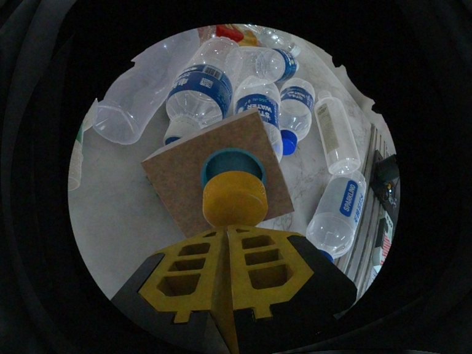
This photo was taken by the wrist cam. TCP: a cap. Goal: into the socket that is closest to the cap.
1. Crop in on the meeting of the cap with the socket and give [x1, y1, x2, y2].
[190, 130, 310, 250]
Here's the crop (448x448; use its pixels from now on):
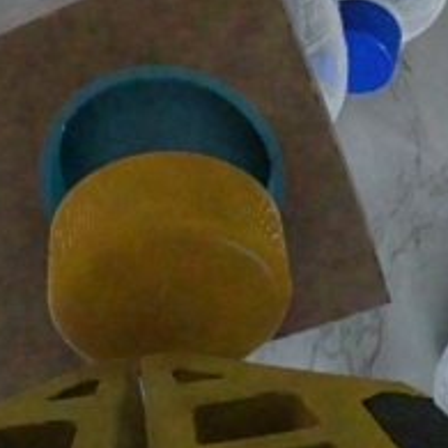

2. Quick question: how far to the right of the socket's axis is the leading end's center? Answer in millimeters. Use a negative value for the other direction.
2.4

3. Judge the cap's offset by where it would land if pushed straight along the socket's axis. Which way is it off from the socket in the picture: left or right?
Right

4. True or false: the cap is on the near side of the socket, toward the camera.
False

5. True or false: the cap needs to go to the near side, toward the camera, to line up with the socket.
True

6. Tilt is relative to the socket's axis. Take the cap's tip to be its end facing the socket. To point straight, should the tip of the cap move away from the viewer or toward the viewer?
away

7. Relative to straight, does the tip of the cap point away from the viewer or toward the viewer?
toward

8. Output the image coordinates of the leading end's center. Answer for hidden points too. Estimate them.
(166, 243)

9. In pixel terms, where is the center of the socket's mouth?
(160, 185)

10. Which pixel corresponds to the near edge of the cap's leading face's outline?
(190, 151)

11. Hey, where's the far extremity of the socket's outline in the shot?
(142, 279)

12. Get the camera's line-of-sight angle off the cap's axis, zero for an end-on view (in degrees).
44°

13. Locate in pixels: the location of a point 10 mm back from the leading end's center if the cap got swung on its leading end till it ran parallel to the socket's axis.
(159, 283)

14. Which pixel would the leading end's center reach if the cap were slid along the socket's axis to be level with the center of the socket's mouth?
(174, 197)
